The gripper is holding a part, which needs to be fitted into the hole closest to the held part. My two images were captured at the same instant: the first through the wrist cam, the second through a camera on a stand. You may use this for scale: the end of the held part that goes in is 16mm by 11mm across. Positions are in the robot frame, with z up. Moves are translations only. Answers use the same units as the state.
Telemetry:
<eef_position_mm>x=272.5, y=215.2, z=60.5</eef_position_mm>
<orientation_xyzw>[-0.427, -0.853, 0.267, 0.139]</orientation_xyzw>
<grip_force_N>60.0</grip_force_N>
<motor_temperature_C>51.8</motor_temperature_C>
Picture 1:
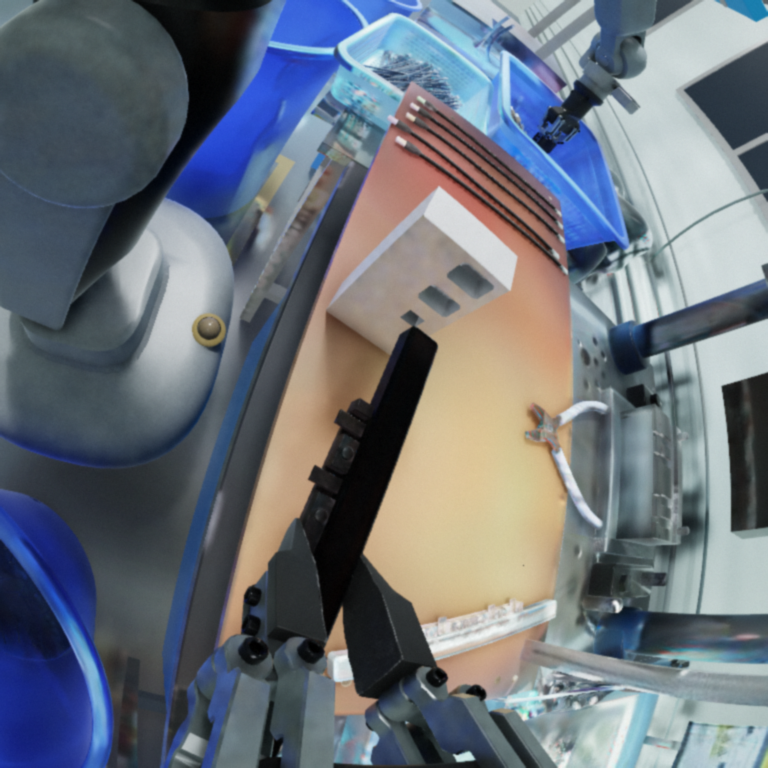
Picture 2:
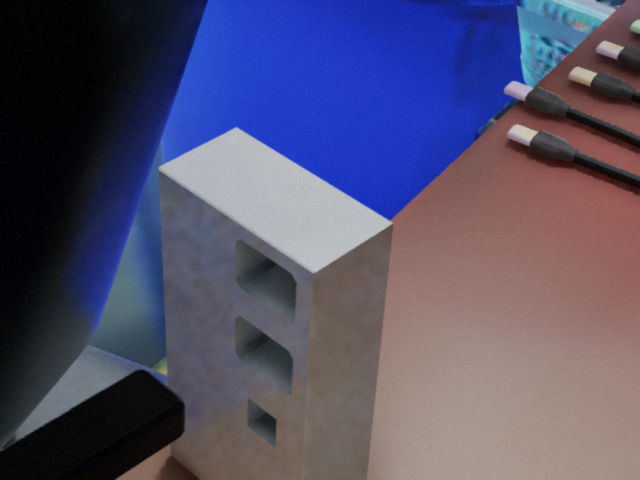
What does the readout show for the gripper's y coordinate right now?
215.2 mm
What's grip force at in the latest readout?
60.0 N
